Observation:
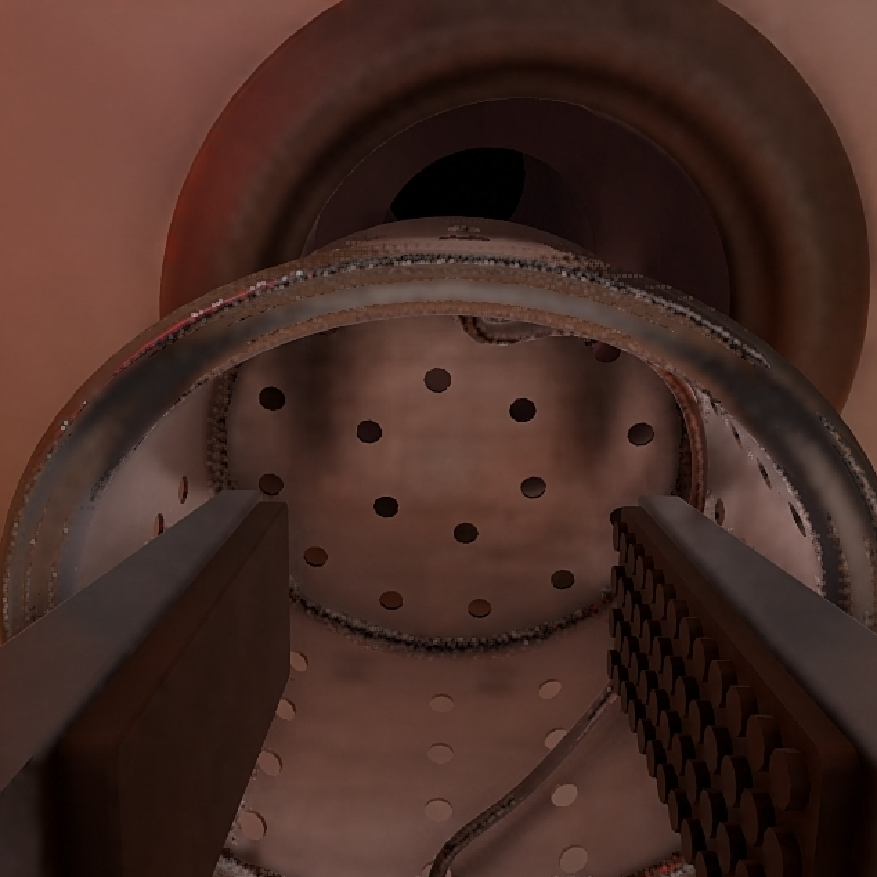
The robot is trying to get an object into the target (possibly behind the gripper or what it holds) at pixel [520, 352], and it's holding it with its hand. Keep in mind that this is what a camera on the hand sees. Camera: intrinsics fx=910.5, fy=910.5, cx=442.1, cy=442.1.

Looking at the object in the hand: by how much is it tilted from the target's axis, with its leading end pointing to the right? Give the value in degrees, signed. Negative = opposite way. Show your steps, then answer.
Leading end at x=452, y=458
30 mm back along its center line: x=448, y=601
If it were straight, that would be at x=469, y=588
The difference has a component of 23.3 px to the left
At about 9.99 px/mm, that's 23.3 / 9.99 = 2.3 mm
Its rear end leans asin(2.3 / 30) = 4° that way, so its leading end points to the right
Answer: +4

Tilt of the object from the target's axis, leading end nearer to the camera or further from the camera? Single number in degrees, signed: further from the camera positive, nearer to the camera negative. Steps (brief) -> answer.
If it were straight, the object would be seen about 26° from end-on
It's seen about 29° from end-on
Its rear end leans 29 - 26 = 3° further from the camera, so its leading end points nearer to the camera
Answer: -3

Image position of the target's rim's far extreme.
x=573, y=583

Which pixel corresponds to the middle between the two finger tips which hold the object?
x=449, y=591

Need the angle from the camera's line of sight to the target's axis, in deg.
20°

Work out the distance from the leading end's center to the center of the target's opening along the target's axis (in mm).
31.1 mm

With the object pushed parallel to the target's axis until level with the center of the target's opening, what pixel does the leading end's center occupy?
x=441, y=374
